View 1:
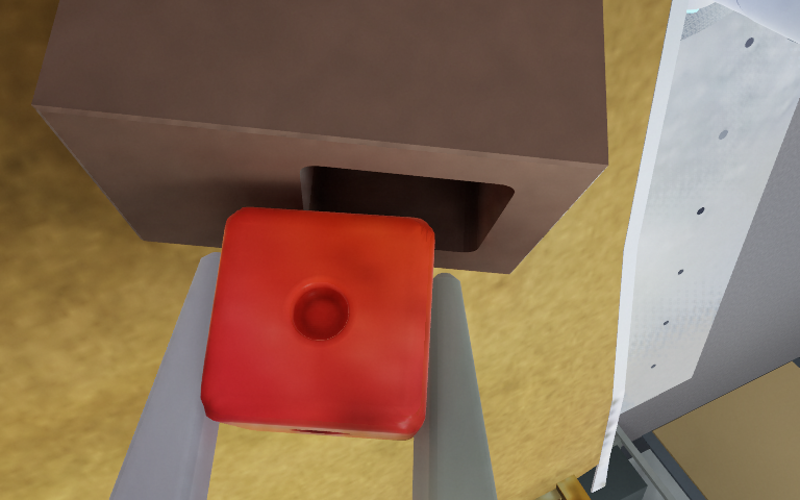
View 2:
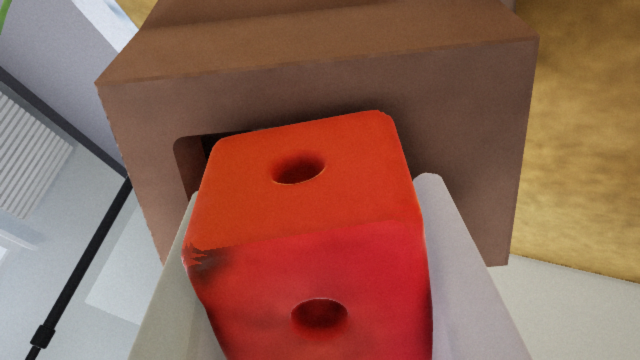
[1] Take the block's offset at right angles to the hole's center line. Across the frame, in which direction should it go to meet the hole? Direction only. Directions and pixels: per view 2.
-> left
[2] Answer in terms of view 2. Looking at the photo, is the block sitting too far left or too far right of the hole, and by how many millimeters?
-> Too far right, 9.6 mm
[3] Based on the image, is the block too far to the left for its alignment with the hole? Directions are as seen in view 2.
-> No
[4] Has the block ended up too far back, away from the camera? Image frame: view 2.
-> No
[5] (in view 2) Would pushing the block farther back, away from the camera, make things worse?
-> No
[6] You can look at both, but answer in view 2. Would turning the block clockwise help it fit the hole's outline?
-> Yes.
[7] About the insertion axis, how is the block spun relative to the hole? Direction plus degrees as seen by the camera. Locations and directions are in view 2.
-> CCW 5°
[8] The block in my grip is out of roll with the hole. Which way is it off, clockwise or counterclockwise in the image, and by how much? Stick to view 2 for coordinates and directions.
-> Counterclockwise, by 5°.
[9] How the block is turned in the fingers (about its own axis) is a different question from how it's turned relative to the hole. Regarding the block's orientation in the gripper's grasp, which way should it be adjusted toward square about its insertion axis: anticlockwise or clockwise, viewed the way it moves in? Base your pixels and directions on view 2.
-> Clockwise
